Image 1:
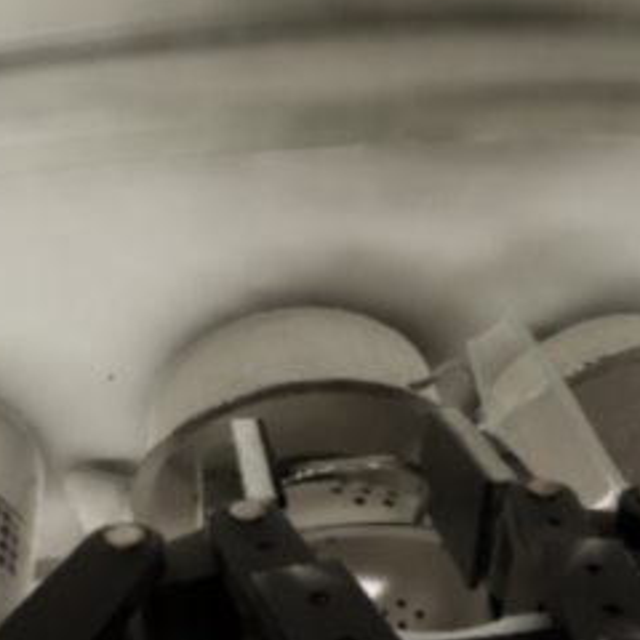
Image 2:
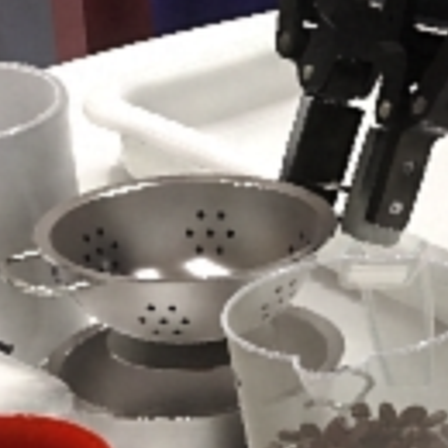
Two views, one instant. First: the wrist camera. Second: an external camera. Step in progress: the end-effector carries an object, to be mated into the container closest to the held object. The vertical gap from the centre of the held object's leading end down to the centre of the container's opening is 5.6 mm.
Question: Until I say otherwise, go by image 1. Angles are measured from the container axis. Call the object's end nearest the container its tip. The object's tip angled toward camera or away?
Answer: away
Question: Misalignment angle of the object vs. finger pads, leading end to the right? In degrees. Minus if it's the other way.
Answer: 0
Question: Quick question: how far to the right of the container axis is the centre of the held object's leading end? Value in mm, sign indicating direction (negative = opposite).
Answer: -0.8
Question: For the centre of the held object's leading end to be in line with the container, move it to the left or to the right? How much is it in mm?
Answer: 0.8 mm right
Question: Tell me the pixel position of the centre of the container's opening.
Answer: [305, 501]
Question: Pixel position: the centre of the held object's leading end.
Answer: [304, 517]
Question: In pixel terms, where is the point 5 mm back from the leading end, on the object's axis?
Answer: [306, 531]
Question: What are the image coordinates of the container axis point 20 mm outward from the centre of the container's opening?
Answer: [313, 560]
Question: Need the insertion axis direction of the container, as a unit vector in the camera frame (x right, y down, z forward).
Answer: [0.02, -0.66, 0.75]
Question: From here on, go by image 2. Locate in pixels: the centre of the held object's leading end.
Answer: [191, 340]
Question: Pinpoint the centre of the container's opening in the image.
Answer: [194, 356]
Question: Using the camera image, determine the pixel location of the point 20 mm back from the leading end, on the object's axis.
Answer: [187, 284]
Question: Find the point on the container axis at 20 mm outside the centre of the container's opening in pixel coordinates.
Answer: [188, 301]
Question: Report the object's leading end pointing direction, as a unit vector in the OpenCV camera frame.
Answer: [0.07, 0.91, 0.40]
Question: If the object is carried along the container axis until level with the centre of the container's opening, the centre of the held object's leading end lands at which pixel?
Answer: [192, 356]
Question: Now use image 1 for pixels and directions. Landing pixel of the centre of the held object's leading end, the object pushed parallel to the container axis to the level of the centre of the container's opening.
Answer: [302, 501]
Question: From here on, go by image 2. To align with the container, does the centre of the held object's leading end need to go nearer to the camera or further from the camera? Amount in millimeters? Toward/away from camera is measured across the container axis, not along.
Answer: 0.7 mm nearer
